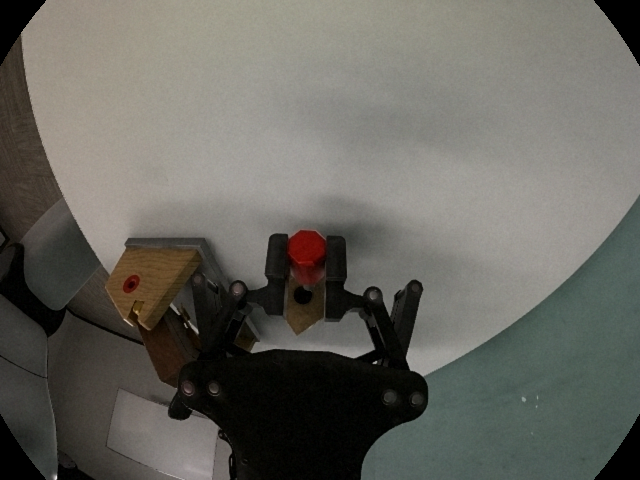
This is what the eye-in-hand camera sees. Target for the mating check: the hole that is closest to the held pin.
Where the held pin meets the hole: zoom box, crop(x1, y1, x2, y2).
crop(260, 240, 360, 340)
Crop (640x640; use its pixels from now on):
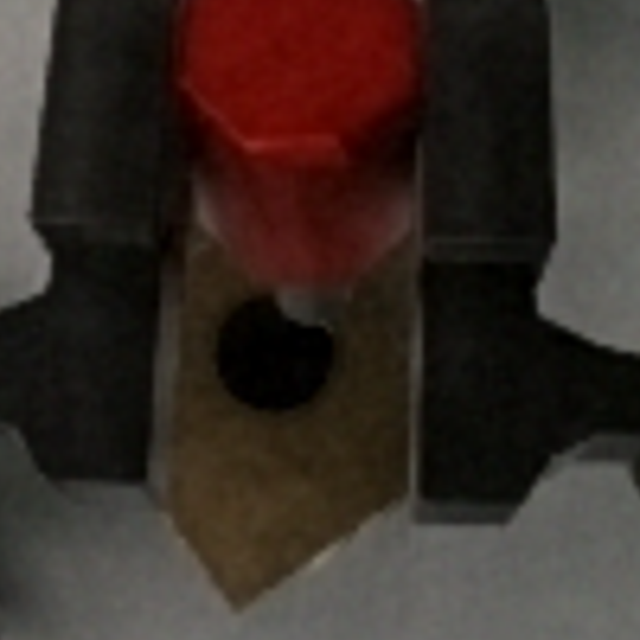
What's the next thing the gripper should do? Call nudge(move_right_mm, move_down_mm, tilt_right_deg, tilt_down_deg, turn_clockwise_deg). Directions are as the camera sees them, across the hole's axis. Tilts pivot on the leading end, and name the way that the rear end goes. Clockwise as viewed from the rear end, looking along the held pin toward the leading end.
nudge(-5.2, 4.3, -5, 9, 0)
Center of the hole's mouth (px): (273, 353)
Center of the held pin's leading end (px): (313, 294)
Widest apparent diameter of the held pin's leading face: 73 px
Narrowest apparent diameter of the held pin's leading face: 69 px
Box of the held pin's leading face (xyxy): [277, 260, 349, 329]
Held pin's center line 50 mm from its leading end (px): (301, 68)
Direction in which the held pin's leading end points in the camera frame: [-0.02, 0.46, 0.89]
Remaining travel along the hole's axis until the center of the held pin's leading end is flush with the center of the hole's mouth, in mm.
Can't tell exactly when looking along the axis: probably 1 to 18 mm. A look from the side would settle it.
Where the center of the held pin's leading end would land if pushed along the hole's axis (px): (325, 310)
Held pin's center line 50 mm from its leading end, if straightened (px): (235, 188)
